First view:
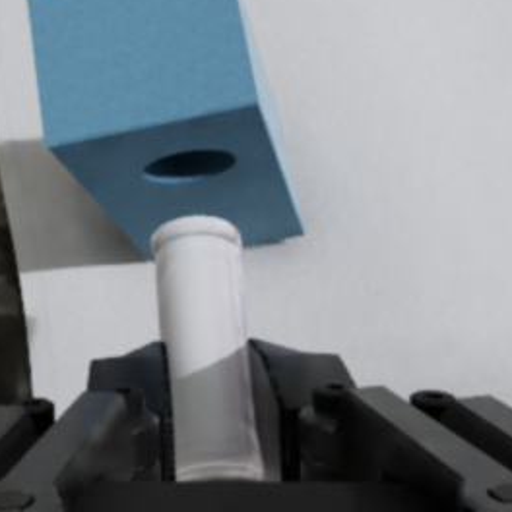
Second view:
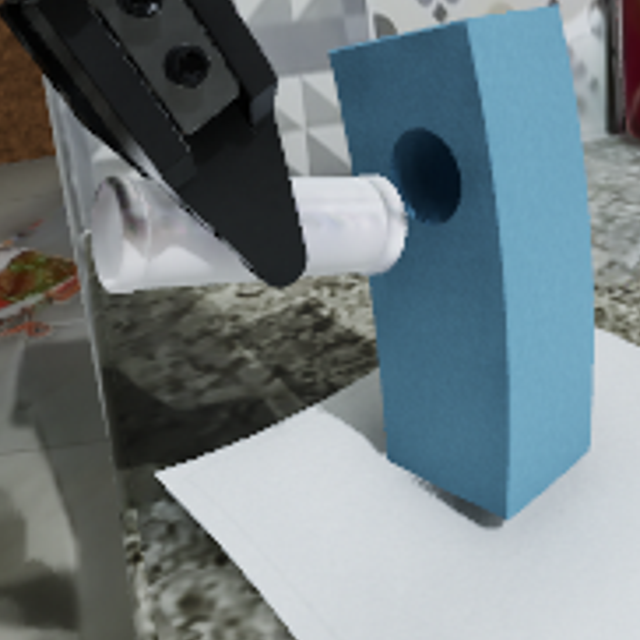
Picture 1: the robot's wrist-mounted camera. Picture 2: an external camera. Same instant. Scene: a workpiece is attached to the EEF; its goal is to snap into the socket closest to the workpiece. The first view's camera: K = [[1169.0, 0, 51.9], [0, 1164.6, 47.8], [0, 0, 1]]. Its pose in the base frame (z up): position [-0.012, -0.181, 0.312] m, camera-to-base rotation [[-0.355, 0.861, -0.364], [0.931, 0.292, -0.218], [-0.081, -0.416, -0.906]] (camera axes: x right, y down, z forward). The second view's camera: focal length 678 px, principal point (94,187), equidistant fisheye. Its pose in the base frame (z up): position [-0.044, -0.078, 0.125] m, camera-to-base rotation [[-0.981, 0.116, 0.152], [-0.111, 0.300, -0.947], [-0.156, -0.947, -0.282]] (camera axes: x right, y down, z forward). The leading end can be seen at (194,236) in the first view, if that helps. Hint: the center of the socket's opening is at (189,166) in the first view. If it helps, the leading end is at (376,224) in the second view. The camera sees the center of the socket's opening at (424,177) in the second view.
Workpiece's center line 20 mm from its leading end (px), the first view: (203,327)
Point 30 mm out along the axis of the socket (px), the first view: (214,311)
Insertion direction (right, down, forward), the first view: [-0.11, -0.90, 0.42]
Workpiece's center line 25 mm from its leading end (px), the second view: (263,229)
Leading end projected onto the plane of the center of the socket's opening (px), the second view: (421,206)
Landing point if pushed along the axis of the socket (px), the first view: (184,176)
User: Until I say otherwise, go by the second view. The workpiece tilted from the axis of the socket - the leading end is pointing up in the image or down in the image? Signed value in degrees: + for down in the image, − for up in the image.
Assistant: 14
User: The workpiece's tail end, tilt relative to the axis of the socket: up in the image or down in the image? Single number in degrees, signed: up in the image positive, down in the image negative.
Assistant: 14
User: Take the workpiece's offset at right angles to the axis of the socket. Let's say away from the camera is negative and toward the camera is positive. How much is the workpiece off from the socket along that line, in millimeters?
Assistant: -3.5 mm
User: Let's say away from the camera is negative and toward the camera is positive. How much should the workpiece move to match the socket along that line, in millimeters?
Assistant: +3.5 mm
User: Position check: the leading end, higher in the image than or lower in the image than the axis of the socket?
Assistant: Lower
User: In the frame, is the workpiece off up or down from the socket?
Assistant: down
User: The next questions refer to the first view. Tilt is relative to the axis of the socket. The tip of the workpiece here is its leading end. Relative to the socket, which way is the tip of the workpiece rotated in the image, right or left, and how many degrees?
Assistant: Right, 4 degrees
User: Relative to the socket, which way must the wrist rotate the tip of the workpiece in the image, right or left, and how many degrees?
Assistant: Left, 4 degrees
